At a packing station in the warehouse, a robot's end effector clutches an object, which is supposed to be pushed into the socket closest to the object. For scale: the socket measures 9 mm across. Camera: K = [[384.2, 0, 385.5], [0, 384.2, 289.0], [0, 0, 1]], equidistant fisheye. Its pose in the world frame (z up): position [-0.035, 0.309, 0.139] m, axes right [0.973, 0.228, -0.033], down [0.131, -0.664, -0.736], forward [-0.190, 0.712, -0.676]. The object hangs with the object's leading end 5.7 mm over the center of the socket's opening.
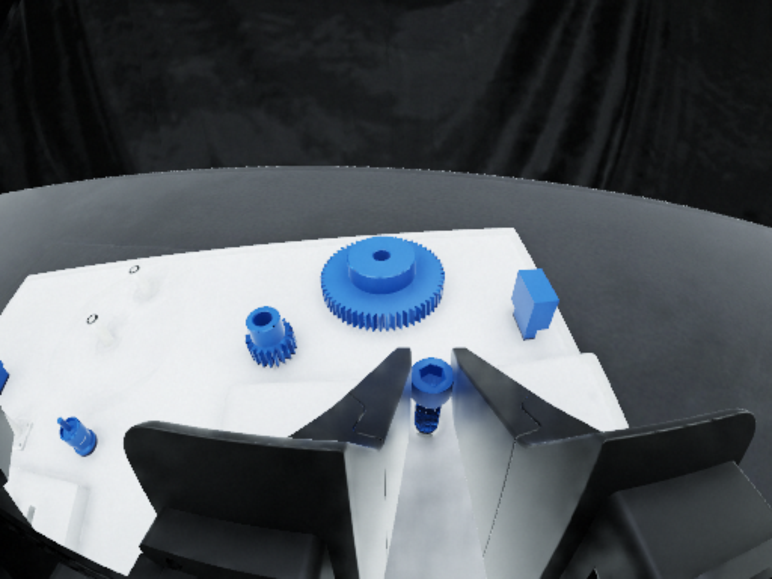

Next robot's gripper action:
Shift the object 2.1 mm away from the camera. Then slide it straight in.
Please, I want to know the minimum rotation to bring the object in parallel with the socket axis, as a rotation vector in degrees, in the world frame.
[1, 0, 0]
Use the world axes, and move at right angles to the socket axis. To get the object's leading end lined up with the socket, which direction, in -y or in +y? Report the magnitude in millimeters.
+y, 2.1 mm
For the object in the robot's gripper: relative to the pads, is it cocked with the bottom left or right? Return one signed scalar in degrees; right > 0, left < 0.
-1
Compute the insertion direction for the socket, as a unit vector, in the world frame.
[0.00, 0.00, -1.00]
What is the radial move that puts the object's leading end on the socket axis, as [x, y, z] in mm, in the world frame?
[-0.1, 2.1, 0.0]
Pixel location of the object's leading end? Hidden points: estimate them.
[426, 423]
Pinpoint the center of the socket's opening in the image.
[426, 425]
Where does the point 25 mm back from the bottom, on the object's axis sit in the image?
[431, 380]
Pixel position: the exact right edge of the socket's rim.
[439, 427]
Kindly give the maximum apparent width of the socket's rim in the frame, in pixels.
26 px
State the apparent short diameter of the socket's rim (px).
23 px
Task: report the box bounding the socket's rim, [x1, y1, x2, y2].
[413, 414, 439, 437]
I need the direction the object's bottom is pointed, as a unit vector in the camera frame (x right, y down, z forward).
[0.02, 0.75, 0.66]
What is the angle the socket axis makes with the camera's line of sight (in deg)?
27°
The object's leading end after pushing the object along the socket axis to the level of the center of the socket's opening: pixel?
[425, 431]
